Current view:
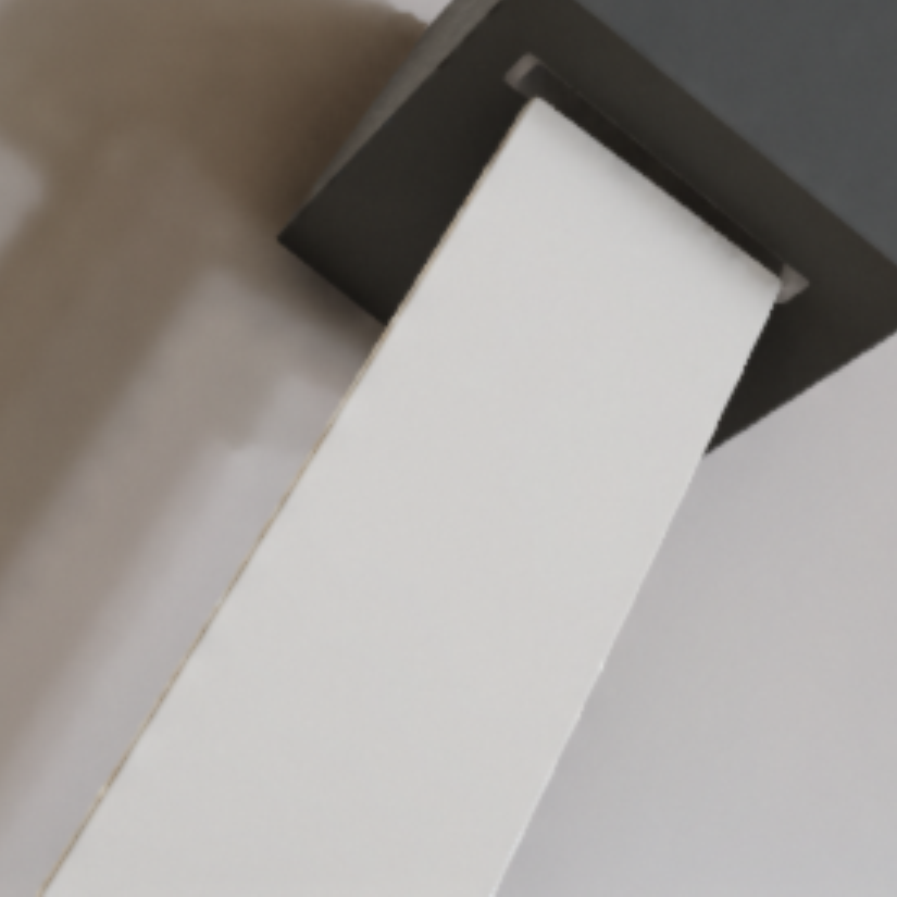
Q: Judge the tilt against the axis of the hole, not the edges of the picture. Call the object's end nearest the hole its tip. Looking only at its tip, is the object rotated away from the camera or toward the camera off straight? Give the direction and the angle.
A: Toward the camera, 2°
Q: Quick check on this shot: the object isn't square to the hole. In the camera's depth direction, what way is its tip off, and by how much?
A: Toward the camera, 2°
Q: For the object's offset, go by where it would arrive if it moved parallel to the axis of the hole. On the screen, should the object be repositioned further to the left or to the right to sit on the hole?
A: It should be repositioned further to the left.
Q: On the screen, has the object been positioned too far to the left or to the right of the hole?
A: It has been positioned too far to the right.
